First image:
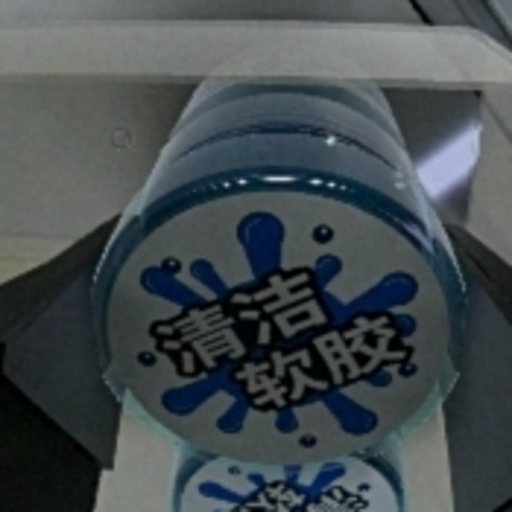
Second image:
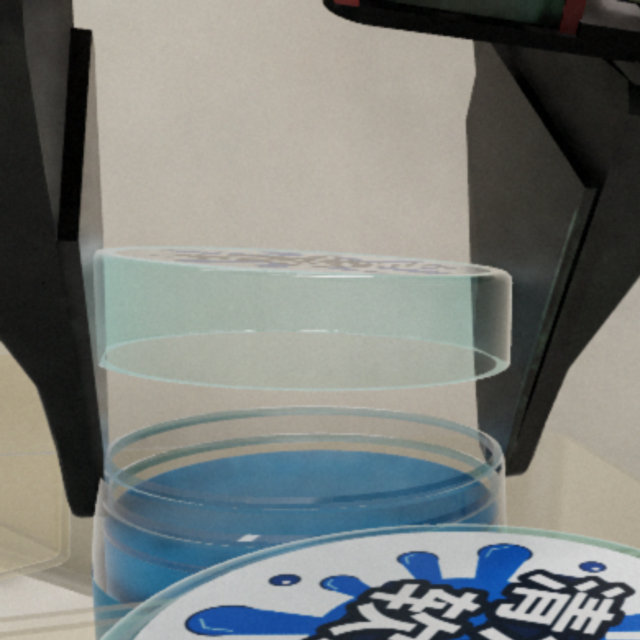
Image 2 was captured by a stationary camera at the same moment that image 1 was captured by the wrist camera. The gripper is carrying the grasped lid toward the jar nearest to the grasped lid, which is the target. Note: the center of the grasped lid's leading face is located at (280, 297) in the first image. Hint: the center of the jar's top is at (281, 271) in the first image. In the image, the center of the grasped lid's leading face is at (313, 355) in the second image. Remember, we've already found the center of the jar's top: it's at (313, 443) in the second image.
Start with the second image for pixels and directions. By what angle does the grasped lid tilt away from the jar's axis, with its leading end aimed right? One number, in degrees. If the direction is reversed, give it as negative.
0
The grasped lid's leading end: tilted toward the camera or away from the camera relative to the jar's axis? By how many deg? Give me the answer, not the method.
1 deg toward
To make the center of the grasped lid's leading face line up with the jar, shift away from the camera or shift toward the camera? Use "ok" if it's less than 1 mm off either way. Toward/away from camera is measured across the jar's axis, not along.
Toward
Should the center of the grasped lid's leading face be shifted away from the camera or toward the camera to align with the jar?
Toward
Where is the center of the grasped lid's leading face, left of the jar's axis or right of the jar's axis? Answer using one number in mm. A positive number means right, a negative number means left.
-0.2
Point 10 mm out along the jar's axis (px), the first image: (279, 298)
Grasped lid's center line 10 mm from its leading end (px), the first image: (278, 327)
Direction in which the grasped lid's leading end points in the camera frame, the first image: [-0.02, -0.35, 0.94]
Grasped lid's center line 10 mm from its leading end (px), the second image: (313, 296)
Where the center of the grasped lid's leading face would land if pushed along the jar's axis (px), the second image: (312, 439)
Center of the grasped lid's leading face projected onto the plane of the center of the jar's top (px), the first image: (282, 258)
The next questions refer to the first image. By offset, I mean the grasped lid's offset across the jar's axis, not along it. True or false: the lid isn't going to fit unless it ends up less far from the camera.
False
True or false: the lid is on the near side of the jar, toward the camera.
True
